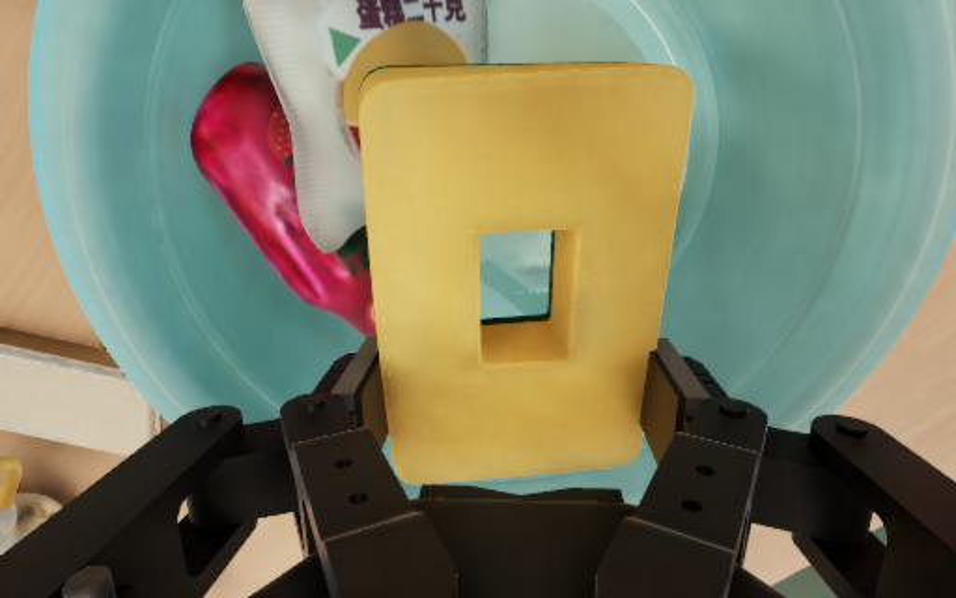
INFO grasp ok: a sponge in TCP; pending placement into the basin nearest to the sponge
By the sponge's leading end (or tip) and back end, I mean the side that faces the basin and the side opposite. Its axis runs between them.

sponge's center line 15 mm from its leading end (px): [517, 293]
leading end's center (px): [506, 267]
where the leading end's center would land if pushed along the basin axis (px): [504, 246]
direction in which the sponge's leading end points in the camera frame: [-0.12, -0.47, 0.87]
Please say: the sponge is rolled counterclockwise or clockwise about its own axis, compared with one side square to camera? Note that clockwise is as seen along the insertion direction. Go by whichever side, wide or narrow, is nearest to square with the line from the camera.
clockwise
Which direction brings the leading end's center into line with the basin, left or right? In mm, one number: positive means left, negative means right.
1.0
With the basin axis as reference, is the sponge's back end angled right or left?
right
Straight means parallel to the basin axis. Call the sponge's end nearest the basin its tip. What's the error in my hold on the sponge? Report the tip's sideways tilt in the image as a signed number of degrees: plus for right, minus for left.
-7°
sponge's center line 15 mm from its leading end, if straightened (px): [509, 293]
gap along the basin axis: 14.5 mm
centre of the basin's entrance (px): [500, 243]
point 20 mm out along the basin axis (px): [503, 273]
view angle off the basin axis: 23°
